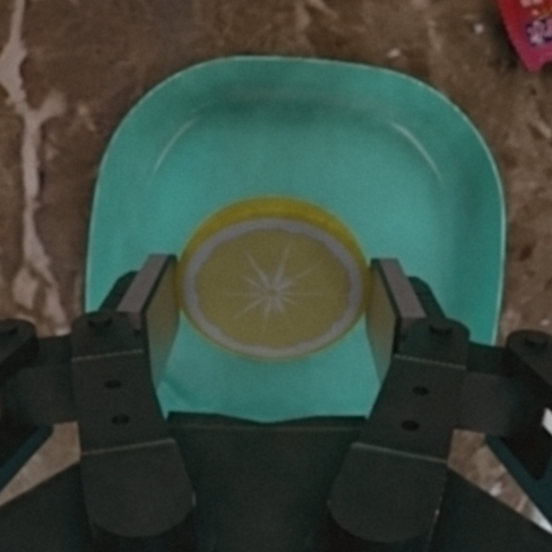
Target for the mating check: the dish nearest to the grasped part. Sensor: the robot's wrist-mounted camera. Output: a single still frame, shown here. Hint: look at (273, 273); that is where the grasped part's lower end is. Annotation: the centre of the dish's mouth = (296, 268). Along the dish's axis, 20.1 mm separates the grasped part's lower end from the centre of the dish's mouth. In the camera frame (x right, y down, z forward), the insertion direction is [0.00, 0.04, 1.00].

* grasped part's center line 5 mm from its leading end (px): (272, 285)
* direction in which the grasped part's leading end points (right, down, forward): [0.01, -0.55, 0.83]
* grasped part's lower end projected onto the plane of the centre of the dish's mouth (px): (274, 271)
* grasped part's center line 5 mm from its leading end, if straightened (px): (273, 274)
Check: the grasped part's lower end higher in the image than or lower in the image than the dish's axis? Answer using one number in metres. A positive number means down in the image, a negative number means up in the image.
0.0009
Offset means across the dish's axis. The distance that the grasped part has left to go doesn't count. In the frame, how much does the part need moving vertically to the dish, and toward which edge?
0.9 mm, toward the top edge
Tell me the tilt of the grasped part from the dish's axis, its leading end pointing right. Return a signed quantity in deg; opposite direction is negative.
0
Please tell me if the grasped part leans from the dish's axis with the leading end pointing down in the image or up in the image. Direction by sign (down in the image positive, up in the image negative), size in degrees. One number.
-36
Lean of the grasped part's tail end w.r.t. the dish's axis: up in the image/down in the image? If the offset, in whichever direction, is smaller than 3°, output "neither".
down
